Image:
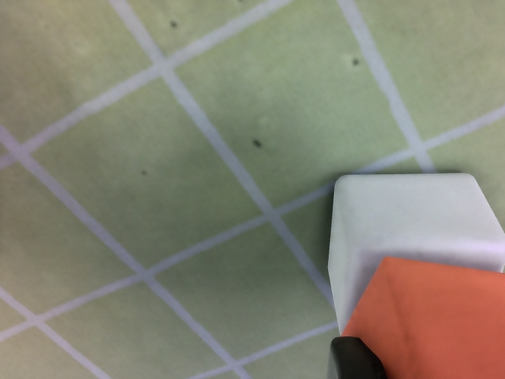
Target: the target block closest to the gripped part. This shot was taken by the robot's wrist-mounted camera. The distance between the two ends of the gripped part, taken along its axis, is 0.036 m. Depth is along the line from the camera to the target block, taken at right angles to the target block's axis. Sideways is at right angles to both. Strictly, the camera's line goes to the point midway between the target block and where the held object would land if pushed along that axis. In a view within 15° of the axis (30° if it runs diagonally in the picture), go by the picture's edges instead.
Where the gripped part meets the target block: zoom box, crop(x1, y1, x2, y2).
crop(245, 119, 505, 379)
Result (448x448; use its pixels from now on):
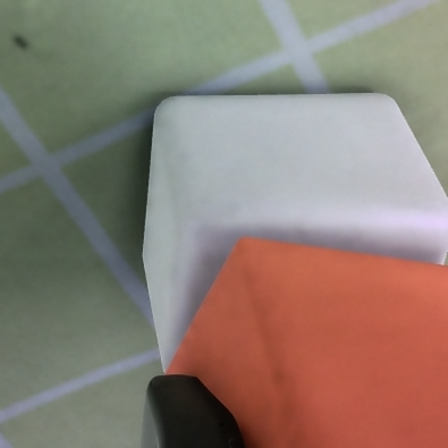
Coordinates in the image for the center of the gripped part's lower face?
(319, 346)
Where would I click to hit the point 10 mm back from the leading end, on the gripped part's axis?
(341, 417)
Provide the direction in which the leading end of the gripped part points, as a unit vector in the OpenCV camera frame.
[-0.03, -0.66, 0.75]
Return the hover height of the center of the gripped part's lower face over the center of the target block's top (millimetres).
5.8 mm
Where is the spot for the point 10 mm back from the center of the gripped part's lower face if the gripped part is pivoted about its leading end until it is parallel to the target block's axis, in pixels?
(341, 413)
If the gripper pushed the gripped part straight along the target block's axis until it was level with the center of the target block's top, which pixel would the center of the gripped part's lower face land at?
(307, 311)
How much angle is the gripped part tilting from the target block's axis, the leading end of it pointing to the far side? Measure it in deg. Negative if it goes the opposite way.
-5
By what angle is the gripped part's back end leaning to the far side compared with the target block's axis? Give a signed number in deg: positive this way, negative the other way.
+5
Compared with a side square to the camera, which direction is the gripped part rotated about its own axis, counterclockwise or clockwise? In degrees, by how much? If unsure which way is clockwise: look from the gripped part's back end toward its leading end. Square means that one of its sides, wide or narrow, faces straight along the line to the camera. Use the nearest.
Clockwise, 34°
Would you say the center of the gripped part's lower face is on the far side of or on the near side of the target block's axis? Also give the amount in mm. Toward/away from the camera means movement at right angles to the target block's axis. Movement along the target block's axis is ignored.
Near side, 0.4 mm
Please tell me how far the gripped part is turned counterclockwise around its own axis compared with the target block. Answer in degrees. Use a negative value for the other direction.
-14
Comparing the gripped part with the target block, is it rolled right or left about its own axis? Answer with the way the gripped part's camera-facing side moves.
Right
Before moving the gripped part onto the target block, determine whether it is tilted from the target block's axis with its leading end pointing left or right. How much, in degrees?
Right, 1°
